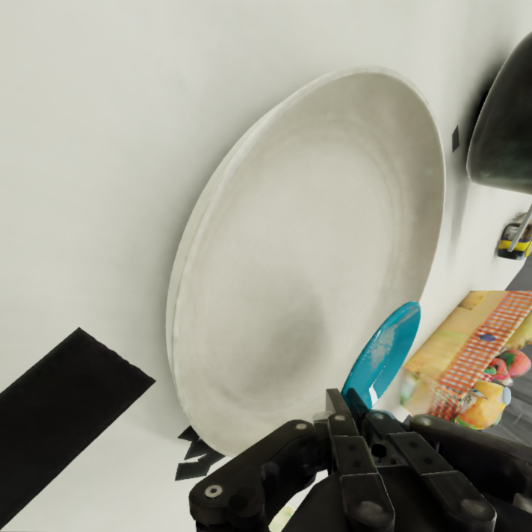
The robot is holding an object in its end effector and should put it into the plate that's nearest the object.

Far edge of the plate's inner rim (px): [395, 348]
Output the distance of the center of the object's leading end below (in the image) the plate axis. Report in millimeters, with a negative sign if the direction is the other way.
20.6
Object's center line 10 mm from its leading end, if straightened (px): [380, 368]
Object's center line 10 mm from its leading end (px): [380, 369]
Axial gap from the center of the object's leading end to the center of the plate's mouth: 25.8 mm
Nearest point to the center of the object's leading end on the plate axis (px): [377, 332]
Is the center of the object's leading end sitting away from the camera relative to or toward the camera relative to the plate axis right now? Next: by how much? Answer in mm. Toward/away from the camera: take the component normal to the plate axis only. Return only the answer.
Away, 11.6 mm
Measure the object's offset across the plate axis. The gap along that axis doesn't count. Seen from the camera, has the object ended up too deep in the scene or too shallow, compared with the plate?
Too deep
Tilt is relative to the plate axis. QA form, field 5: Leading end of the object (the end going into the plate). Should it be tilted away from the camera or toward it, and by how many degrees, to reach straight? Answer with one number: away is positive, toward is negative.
5°
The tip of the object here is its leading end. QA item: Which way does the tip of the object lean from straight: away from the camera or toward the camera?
The tip leans 5° toward the camera.
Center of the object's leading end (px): [368, 362]
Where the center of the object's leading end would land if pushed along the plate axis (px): [339, 346]
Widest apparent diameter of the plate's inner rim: 410 px
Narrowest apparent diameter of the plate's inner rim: 224 px
